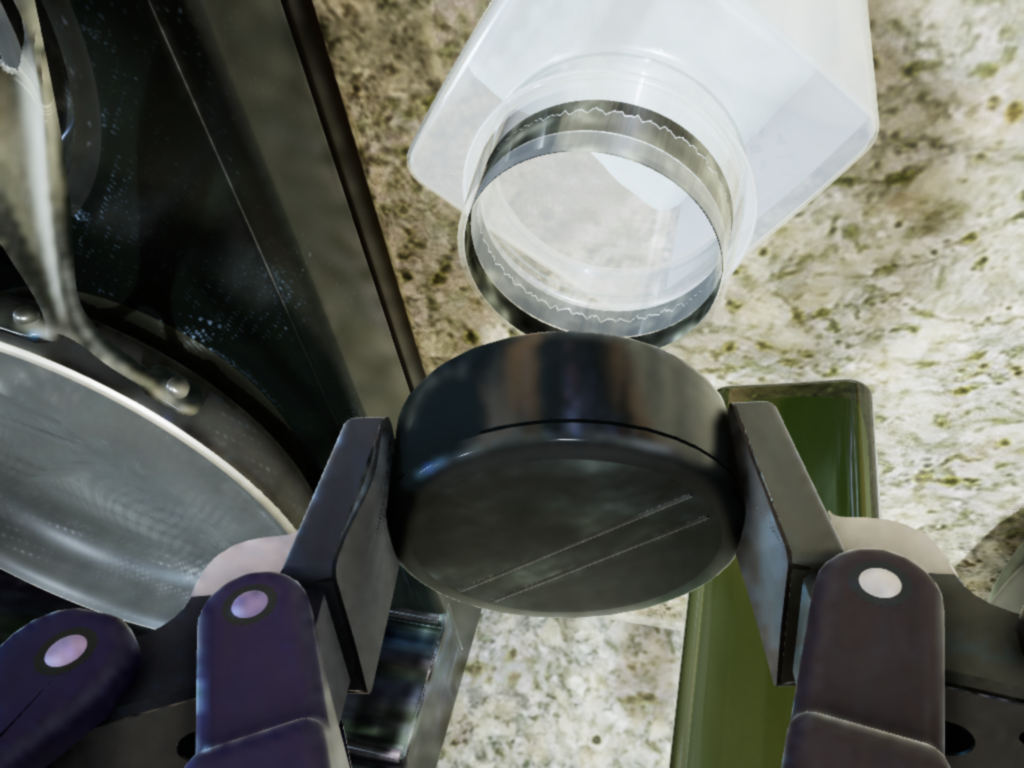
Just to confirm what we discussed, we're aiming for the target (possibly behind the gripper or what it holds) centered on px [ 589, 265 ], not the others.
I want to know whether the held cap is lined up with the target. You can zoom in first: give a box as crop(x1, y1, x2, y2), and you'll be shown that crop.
crop(340, 148, 960, 768)
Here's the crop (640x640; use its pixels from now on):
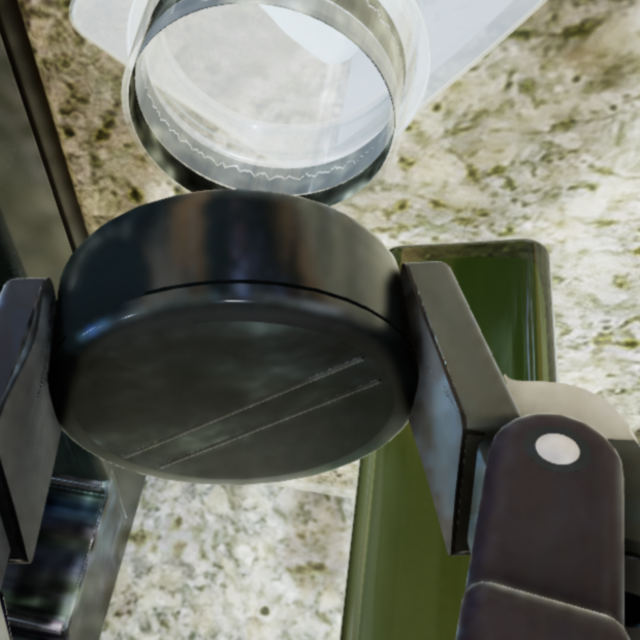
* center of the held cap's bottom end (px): [228, 303]
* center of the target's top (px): [257, 121]
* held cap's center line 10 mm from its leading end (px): [230, 356]
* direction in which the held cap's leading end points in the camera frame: [0.02, -0.77, 0.64]
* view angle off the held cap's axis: 54.3 degrees
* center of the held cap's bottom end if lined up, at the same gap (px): [222, 245]
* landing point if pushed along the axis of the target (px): [260, 180]
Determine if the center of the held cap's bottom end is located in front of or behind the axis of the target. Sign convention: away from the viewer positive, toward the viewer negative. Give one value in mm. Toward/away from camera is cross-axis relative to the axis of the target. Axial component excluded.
13.6
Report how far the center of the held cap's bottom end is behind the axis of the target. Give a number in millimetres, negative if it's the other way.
13.6
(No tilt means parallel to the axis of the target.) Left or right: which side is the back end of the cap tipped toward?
Right
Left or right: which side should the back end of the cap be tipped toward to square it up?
Left
